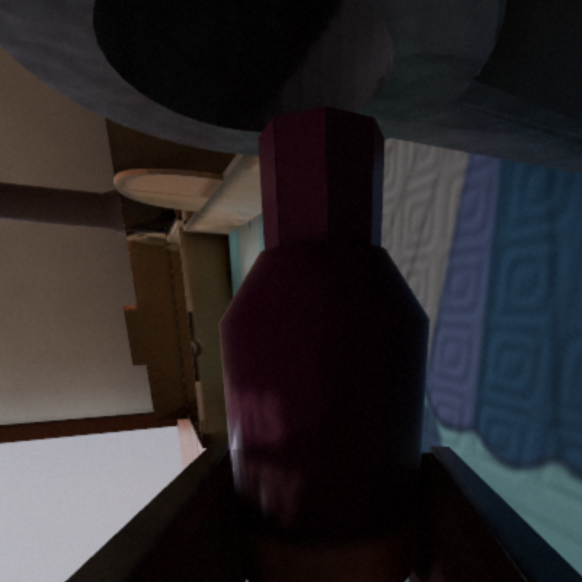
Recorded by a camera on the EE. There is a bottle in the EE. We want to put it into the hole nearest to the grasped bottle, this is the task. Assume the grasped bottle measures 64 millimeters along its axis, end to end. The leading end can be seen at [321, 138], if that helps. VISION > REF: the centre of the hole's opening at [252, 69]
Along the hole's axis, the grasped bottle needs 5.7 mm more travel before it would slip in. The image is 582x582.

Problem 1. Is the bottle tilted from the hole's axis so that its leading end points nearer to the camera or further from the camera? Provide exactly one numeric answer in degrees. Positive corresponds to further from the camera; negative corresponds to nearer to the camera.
+1
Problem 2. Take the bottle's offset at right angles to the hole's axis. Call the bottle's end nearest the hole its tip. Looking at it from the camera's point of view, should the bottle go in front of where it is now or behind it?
front
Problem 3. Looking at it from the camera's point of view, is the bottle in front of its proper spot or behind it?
behind
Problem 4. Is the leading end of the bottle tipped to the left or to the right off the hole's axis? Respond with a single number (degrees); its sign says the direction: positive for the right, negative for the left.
-1
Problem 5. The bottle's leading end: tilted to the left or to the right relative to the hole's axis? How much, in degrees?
1 degree left
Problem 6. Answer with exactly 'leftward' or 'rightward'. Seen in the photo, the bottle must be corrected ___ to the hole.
leftward
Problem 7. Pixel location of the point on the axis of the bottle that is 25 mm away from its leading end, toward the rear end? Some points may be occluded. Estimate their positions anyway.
[325, 344]
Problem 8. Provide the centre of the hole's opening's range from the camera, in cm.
6.5 cm
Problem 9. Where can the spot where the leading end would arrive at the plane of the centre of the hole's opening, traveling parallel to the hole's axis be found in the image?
[321, 80]
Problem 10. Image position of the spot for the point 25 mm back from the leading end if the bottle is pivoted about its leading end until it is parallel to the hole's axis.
[321, 344]
